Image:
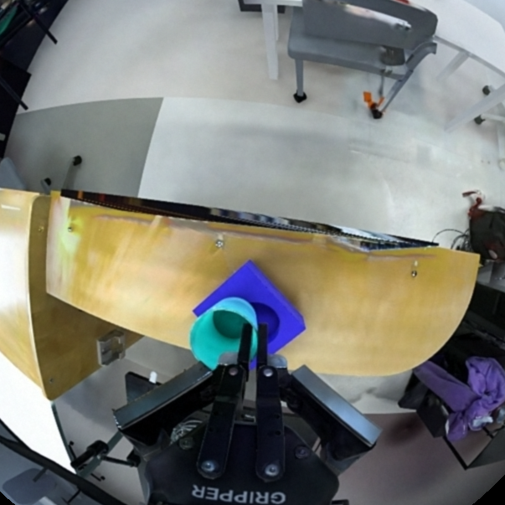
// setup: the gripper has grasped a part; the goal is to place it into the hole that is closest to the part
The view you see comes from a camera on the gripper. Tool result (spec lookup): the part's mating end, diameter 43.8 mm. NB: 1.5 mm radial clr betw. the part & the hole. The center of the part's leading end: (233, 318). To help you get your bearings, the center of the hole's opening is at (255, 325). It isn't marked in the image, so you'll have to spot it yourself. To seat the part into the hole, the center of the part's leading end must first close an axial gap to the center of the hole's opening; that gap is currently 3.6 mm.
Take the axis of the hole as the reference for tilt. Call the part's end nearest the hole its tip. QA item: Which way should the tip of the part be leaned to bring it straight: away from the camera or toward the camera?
The tip should be leaned 7° toward the camera.
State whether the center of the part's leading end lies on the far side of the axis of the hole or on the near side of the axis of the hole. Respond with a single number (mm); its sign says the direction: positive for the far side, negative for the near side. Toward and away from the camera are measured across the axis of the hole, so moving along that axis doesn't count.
-0.3
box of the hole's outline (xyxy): [231, 302, 280, 346]
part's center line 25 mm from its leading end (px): (229, 325)
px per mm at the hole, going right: 1.1
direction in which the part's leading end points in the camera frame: [0.10, 0.12, 0.99]
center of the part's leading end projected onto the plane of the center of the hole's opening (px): (234, 317)
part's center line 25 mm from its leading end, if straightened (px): (228, 328)
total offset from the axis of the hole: 21.1 mm
